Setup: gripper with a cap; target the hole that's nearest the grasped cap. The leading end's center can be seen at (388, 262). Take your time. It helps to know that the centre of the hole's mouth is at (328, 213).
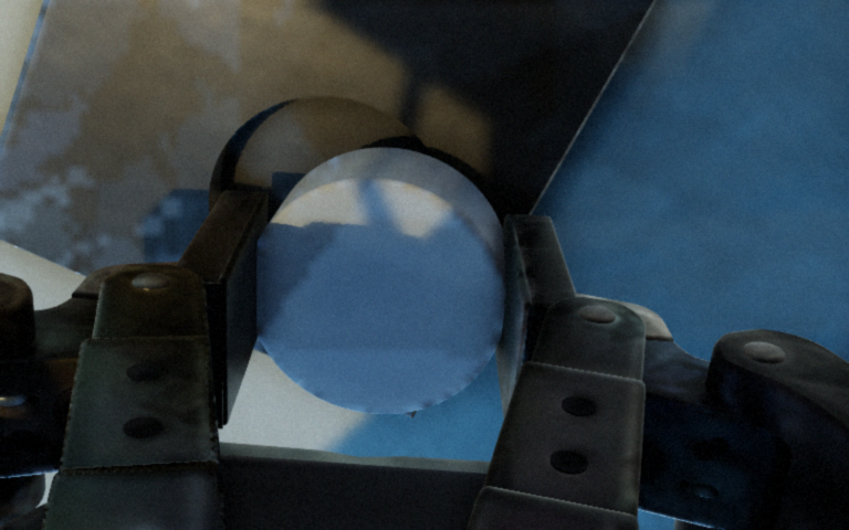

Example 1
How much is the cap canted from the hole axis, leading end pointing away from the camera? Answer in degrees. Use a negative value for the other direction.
+1

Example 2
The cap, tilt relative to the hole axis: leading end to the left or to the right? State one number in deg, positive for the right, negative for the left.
+4

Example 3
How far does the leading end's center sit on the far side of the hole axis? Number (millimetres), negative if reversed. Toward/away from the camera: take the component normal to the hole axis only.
+3.0

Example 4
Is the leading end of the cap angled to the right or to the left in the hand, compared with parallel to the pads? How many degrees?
right, 6°

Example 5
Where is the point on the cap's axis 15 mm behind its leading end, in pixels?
(375, 301)

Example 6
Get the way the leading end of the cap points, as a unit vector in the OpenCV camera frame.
[0.10, -0.39, 0.91]

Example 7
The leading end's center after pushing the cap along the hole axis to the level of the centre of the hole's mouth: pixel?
(391, 245)
